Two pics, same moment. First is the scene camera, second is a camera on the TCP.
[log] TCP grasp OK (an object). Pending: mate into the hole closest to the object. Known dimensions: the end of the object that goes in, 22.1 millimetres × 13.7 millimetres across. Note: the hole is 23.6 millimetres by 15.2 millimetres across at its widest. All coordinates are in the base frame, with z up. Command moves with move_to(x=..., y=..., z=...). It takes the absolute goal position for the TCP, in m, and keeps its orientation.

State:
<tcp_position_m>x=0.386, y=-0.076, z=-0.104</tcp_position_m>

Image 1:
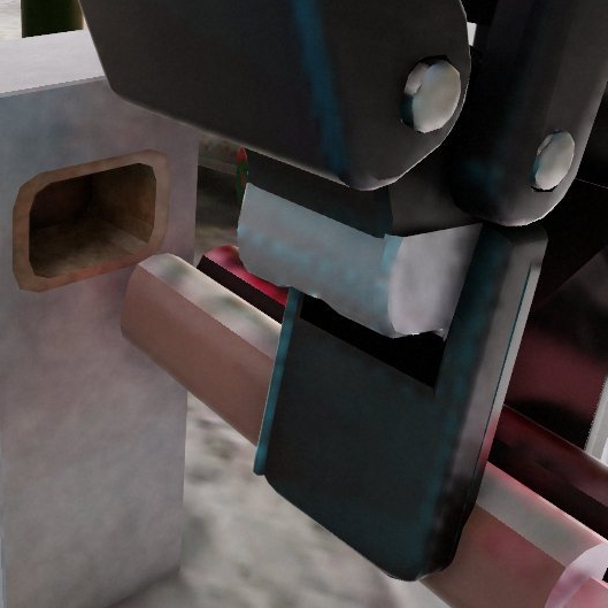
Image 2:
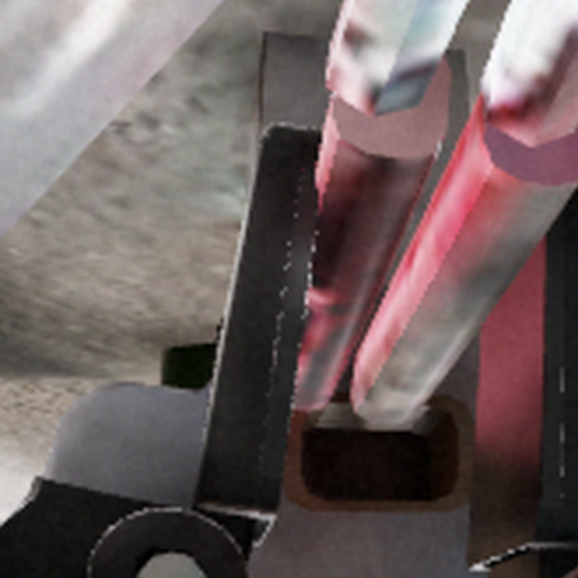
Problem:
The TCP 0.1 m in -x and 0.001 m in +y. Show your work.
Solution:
Now at x=0.386, y=-0.076, z=-0.104
Move by x=-0.100, y=0.001, z=0.000
x: 0.386 - 0.100 = 0.286
y: -0.076 + 0.001 = -0.075
z: -0.104 + 0.000 = -0.104
Final answer: move_to(x=0.286, y=-0.075, z=-0.104)
